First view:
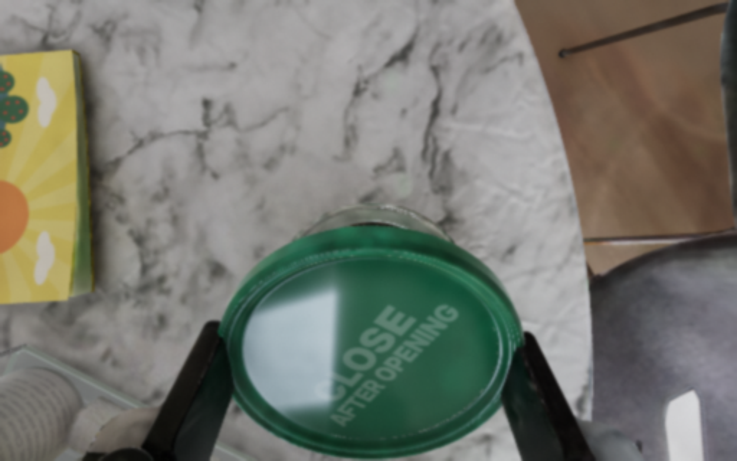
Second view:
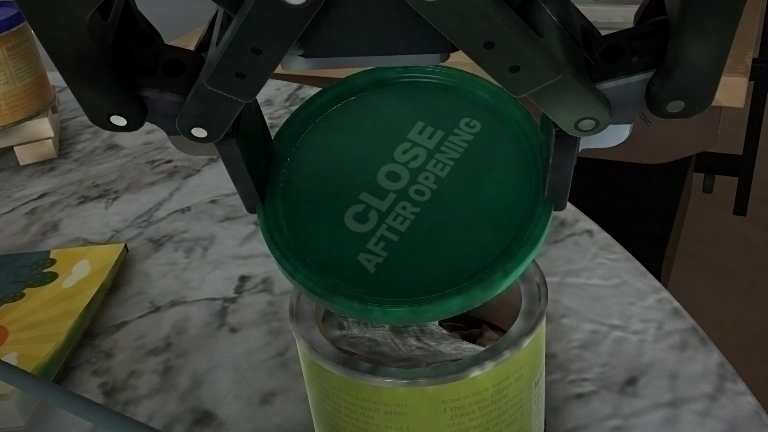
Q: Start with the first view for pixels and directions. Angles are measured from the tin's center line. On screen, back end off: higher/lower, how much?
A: Lower, 27°
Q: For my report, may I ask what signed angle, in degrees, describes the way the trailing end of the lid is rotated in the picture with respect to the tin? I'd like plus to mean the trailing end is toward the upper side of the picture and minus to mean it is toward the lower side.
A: -27°
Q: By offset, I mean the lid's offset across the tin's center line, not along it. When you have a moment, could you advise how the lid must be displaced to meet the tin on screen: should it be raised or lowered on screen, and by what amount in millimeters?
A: Raised, 3.9 mm
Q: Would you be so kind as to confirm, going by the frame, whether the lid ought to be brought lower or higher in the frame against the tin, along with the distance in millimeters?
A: Higher, 3.9 mm
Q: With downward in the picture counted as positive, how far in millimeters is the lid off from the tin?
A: +3.9 mm
